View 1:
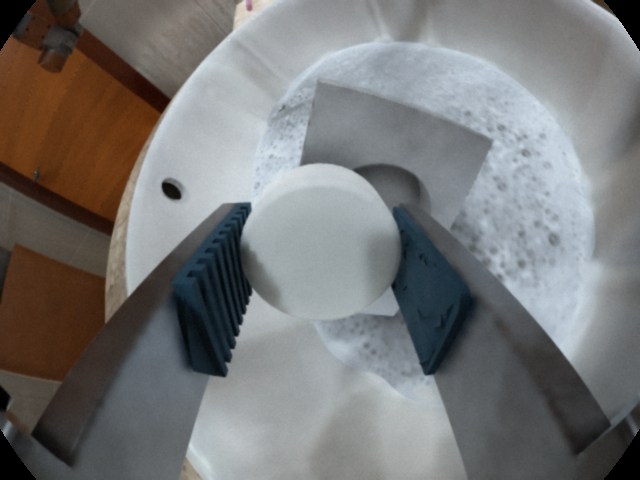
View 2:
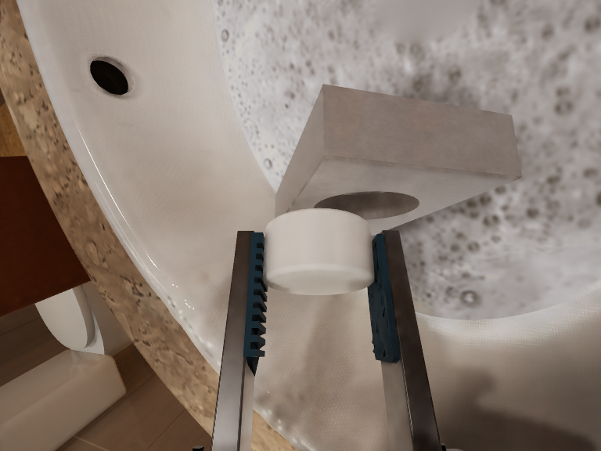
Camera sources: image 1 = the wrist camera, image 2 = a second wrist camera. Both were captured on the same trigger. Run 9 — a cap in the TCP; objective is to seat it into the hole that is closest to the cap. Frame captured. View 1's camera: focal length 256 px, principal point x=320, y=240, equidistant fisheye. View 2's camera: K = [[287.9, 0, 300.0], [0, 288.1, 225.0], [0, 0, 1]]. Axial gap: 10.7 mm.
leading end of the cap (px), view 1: x=320, y=228
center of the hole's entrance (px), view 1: x=376, y=218
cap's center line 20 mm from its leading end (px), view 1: x=320, y=260
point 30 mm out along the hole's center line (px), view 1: x=394, y=280
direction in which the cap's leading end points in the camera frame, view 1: [0.00, -0.43, 0.90]
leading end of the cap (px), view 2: x=317, y=231
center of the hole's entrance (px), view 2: x=364, y=208
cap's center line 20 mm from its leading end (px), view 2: x=318, y=282
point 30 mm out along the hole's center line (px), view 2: x=367, y=282
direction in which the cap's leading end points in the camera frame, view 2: [0.01, -0.90, 0.43]
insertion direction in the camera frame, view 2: [0.01, -0.98, 0.22]
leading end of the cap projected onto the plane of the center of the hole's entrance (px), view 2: x=317, y=205
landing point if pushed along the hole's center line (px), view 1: x=321, y=210
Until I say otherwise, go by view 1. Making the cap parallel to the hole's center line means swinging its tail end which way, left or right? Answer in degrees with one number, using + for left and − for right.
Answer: 3
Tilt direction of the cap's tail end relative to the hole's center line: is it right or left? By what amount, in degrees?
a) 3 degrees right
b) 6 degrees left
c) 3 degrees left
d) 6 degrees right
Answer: a
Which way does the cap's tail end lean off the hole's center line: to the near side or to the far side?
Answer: near side
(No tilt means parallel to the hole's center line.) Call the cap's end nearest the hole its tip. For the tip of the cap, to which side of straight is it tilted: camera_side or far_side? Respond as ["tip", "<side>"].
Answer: ["tip", "far_side"]
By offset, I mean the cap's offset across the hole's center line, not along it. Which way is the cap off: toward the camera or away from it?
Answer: Toward the camera, 6.9 mm.
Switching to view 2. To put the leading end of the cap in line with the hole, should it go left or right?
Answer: right
